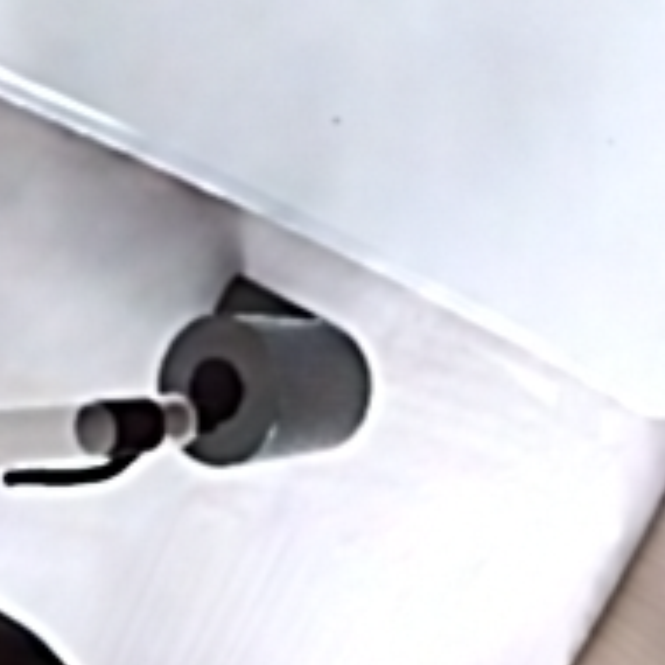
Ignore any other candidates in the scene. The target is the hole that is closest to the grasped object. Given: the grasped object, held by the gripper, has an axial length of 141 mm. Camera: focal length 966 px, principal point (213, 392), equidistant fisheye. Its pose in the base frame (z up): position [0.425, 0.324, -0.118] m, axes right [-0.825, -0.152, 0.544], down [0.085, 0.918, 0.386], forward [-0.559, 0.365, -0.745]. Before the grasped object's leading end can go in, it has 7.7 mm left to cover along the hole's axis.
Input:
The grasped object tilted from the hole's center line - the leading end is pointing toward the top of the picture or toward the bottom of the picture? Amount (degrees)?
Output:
0°
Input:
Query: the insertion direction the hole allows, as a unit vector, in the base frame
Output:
[-0.94, 0.17, -0.29]
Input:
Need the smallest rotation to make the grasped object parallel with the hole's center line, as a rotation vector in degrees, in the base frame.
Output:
[0, -1, -1]
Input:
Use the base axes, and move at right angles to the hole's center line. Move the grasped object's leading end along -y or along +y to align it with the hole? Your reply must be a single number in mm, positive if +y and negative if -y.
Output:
-3.7
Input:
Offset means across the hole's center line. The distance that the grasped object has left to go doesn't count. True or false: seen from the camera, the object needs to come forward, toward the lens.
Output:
False
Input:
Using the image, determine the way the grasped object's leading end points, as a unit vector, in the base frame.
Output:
[-0.95, 0.16, -0.28]
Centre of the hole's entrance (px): (215, 391)
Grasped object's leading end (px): (207, 417)
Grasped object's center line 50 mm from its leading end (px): (29, 435)
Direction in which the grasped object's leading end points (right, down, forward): [0.60, -0.04, 0.80]
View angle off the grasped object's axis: 38°
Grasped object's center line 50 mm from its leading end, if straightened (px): (33, 433)
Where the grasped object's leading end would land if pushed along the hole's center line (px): (228, 416)
